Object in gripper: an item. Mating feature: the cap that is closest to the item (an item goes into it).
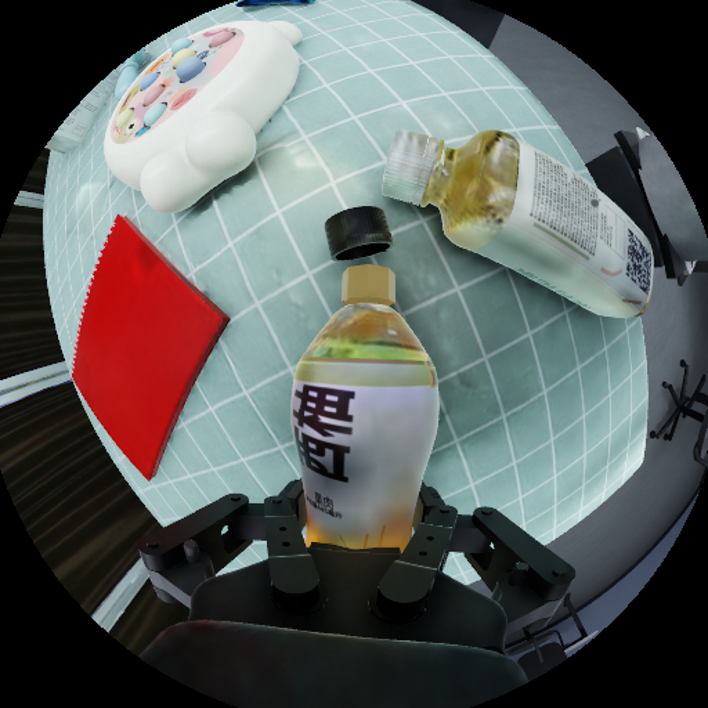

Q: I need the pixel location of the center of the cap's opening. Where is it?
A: (362, 251)

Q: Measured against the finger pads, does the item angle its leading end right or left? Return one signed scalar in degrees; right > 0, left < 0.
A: 0

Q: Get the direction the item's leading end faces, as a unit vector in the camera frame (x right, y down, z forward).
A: [0.03, -1.00, 0.03]

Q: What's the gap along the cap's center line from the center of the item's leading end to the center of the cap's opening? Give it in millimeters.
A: 10.7 mm

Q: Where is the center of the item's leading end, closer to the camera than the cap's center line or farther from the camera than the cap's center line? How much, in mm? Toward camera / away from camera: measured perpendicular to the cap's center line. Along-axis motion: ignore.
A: Can't tell exactly from this view: probably between 4.0 mm closer and 9.0 mm farther. A closer look or another angle would help.

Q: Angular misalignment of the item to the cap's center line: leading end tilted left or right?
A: Right

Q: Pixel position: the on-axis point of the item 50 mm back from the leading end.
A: (366, 377)

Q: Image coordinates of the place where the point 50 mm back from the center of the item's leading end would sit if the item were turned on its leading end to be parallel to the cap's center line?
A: (390, 372)

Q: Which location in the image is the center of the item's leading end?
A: (368, 273)

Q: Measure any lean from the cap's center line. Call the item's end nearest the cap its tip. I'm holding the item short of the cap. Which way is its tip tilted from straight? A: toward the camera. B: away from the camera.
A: B

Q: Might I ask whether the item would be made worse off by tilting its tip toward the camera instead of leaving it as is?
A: No

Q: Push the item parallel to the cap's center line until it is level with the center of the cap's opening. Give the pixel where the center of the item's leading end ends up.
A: (363, 252)
